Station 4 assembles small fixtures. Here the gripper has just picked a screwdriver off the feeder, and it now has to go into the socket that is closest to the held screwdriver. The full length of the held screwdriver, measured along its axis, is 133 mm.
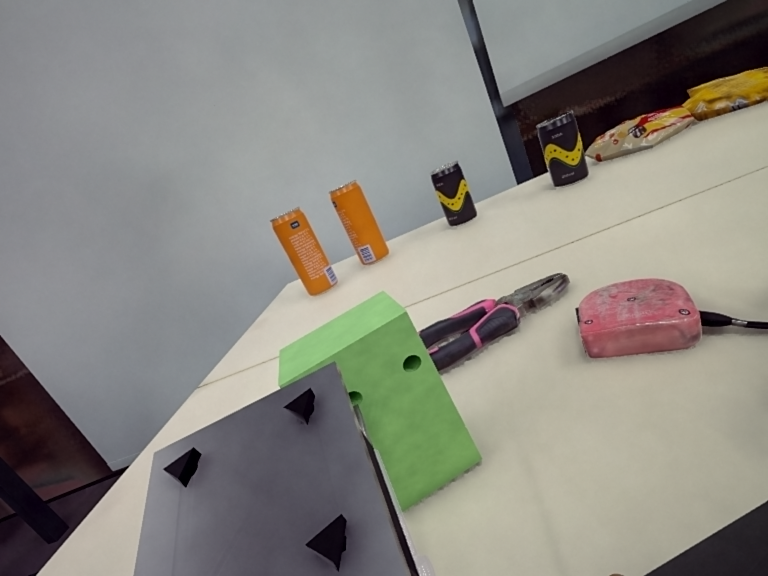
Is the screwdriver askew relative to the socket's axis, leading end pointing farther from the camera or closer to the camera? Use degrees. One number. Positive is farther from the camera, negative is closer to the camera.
-21.6
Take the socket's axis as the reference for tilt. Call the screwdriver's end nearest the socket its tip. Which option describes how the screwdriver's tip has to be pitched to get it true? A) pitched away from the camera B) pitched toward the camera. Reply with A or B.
A
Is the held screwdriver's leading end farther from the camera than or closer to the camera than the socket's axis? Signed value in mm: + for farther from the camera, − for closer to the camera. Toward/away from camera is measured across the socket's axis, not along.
0.0
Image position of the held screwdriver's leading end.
[354, 405]
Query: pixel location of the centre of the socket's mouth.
[352, 400]
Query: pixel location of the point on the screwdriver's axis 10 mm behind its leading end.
[361, 425]
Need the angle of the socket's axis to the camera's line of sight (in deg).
30.4
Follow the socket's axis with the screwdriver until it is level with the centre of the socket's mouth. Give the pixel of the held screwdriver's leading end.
[352, 400]
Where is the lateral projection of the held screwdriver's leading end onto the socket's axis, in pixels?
[354, 405]
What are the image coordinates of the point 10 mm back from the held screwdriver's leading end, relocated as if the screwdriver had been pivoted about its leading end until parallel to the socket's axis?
[358, 418]
